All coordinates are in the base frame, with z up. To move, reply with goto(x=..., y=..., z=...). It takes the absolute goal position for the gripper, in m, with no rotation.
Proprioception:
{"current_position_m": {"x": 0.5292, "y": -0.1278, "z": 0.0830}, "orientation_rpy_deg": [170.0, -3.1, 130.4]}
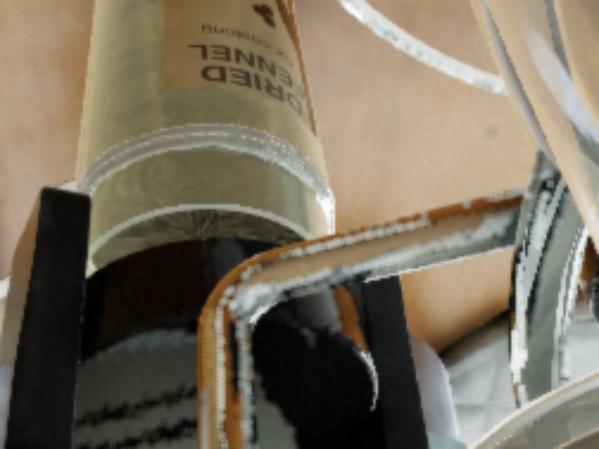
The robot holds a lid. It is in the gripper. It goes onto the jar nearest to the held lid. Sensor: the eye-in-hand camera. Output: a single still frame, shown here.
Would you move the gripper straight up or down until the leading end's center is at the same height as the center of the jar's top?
goto(x=0.5292, y=-0.1278, z=0.0747)

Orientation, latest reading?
[170.0, -3.1, 130.4]
